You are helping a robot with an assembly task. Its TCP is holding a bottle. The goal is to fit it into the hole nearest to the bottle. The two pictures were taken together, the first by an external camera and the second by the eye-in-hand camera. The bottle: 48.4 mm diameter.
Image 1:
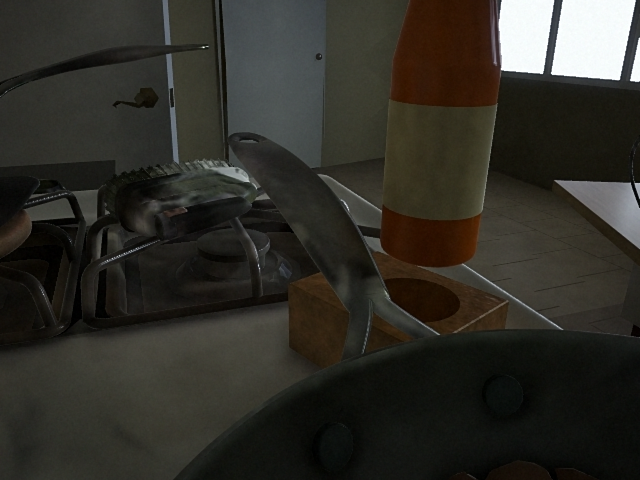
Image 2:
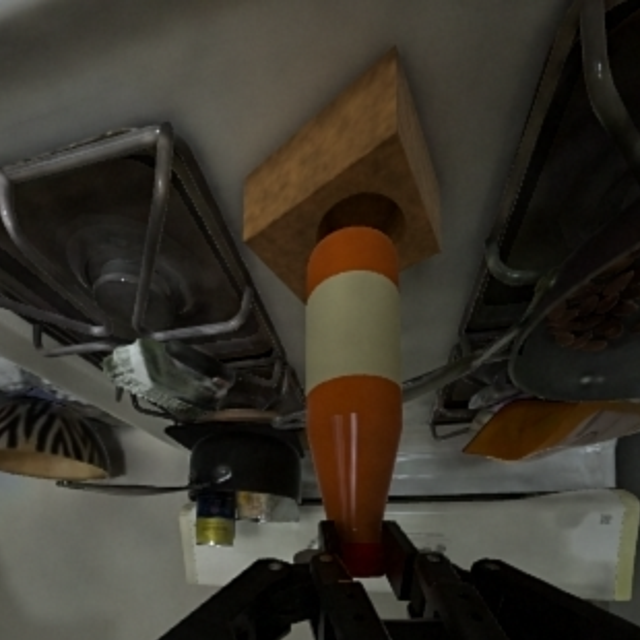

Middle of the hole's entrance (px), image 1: (410, 298)
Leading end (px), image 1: (426, 250)
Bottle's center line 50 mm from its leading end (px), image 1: (436, 154)
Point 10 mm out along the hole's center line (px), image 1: (411, 280)
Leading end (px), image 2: (351, 265)
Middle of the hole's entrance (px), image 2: (360, 238)
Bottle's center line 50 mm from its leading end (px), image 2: (352, 353)
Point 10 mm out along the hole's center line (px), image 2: (360, 255)
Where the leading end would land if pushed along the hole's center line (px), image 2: (351, 224)
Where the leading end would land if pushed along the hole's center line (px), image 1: (423, 292)
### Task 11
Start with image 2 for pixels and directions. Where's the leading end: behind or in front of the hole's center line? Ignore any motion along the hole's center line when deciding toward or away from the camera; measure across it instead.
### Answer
In front
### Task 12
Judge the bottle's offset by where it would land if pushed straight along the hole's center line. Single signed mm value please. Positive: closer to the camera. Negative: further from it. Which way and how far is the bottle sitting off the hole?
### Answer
9.3
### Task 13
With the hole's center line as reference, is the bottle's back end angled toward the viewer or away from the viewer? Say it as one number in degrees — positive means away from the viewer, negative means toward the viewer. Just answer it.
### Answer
-0.7
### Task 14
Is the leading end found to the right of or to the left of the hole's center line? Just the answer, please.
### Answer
Left
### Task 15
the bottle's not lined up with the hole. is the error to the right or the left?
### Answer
to the left
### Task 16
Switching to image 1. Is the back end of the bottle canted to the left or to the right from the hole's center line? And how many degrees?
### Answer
Right, 1.0 degrees
